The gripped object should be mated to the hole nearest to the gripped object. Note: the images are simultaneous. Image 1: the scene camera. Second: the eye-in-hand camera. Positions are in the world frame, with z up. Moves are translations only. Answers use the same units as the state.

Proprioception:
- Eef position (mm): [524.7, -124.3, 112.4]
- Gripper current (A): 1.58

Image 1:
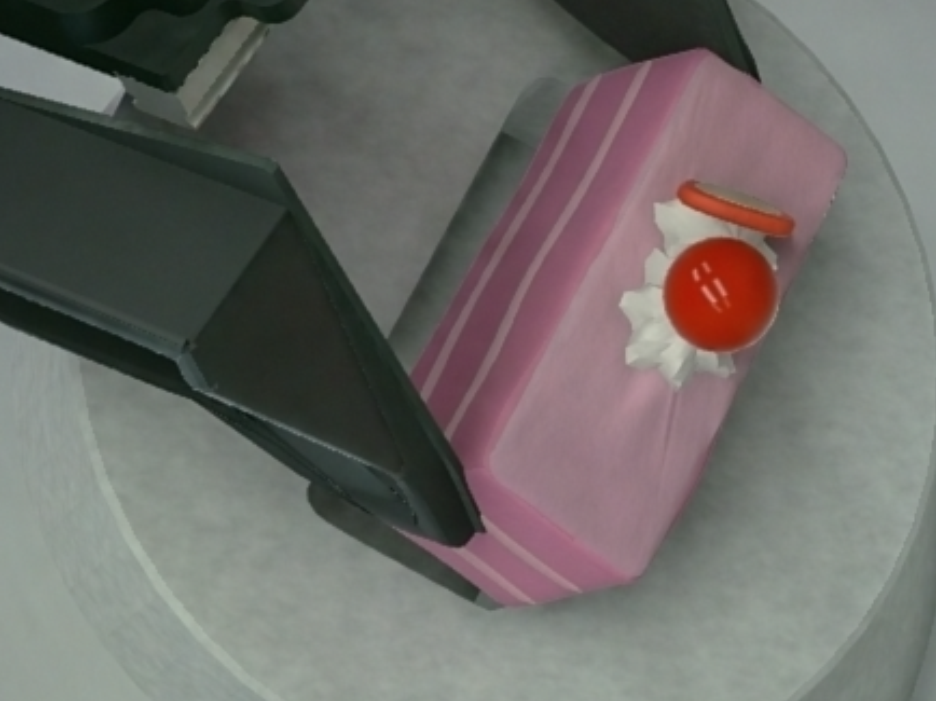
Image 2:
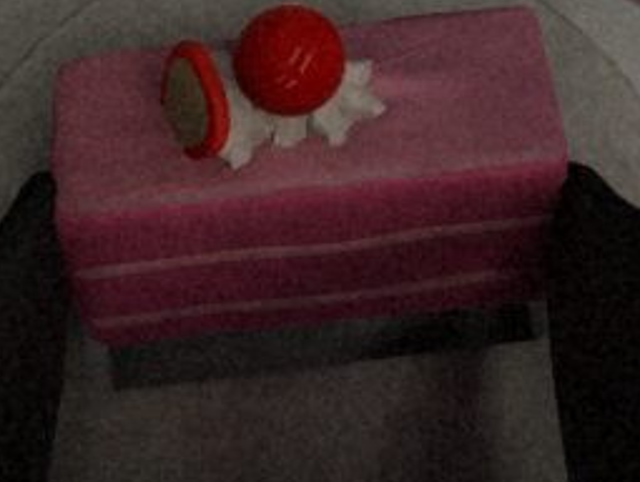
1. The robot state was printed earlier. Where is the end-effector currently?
[524.7, -124.3, 112.4]
